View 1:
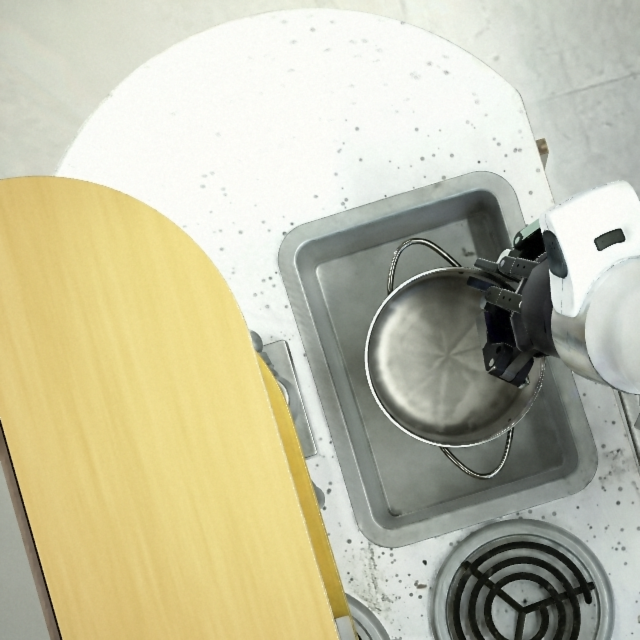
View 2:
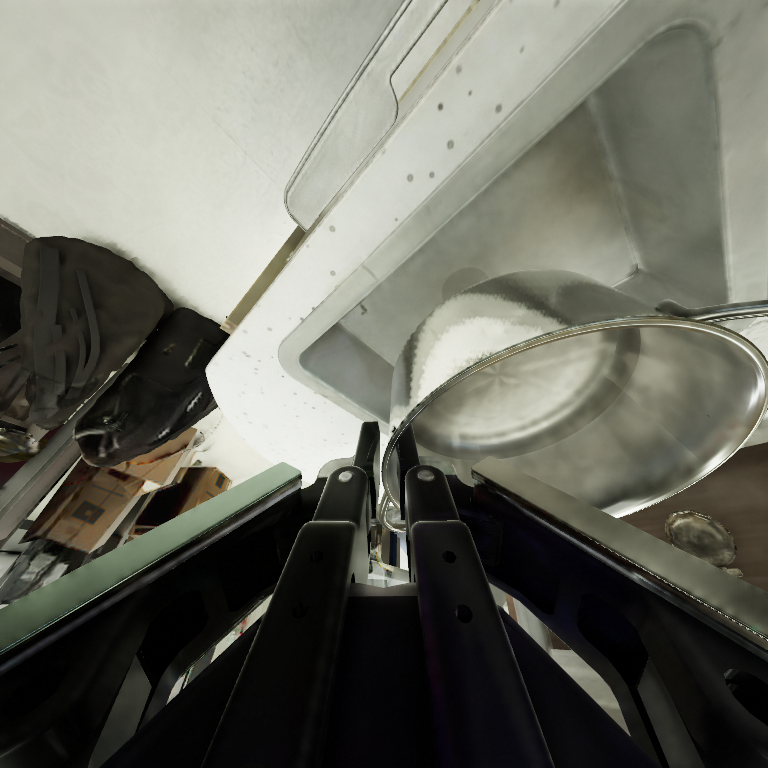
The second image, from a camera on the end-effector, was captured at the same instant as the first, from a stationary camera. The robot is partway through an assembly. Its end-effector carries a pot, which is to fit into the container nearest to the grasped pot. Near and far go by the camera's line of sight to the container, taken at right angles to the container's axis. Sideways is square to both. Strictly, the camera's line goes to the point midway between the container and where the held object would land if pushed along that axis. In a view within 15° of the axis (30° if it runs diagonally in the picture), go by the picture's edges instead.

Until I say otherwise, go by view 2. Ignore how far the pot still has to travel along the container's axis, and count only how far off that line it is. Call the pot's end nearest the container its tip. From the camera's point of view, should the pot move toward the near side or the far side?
Toward the far side.
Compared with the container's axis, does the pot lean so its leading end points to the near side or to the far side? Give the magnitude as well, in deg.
Far side, 5 deg
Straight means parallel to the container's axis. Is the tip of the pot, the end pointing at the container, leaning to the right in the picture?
No
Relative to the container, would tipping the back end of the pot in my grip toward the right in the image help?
No
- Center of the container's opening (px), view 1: [436, 357]
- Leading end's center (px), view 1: [447, 355]
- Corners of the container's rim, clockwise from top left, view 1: [290, 246], [492, 183], [583, 470], [379, 533]
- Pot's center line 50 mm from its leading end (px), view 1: [453, 357]
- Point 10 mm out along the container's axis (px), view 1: [436, 356]
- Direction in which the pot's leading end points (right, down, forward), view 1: [-0.03, -0.01, 1.00]
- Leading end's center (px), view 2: [497, 373]
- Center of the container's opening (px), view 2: [486, 346]
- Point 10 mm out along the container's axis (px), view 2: [489, 357]
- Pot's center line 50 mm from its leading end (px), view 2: [535, 447]
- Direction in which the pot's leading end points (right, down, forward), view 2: [-0.01, -0.65, 0.76]
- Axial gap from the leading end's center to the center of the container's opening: 33.2 mm
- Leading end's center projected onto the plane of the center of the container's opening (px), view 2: [485, 336]
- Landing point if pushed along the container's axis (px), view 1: [448, 359]
